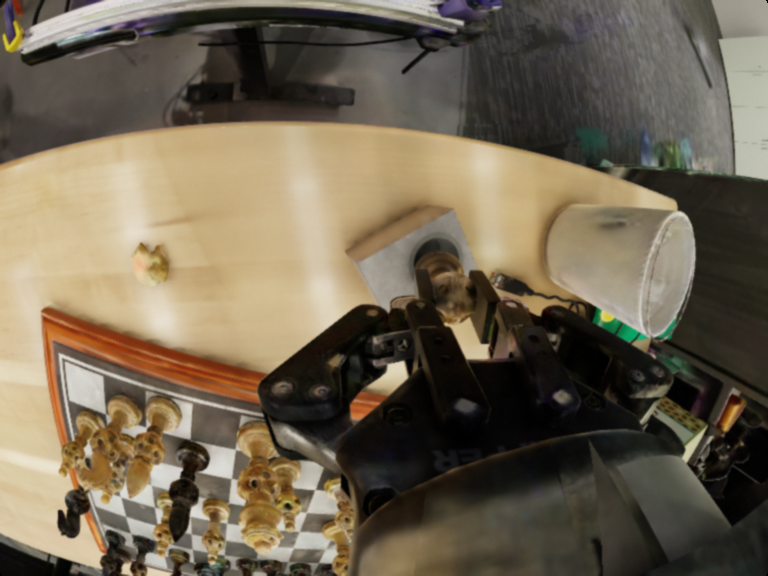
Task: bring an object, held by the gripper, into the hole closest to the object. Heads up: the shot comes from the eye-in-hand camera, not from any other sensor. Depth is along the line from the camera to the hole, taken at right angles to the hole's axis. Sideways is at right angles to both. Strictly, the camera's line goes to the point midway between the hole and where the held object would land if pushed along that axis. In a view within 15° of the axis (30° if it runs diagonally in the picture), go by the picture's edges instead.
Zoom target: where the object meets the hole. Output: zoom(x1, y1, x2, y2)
zoom(360, 150, 560, 350)
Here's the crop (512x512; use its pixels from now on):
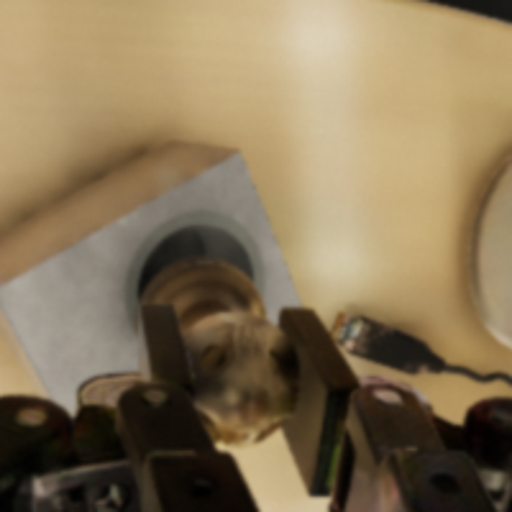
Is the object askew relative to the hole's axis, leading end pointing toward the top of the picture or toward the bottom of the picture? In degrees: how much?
7.7° up
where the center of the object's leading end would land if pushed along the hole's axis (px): (185, 312)
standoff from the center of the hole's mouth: 9 mm
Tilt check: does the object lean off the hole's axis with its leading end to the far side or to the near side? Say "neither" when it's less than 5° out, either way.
far side
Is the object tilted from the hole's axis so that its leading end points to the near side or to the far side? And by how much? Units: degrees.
15.0° to the far side
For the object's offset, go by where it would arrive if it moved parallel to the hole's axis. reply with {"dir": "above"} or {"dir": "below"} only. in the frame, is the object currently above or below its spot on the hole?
{"dir": "below"}
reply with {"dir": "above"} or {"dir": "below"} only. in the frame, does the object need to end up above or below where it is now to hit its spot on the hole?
{"dir": "above"}
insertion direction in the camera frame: [-0.28, -0.28, 0.92]
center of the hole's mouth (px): (197, 288)
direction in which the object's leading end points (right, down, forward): [0.01, -0.29, 0.96]
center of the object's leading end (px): (199, 321)
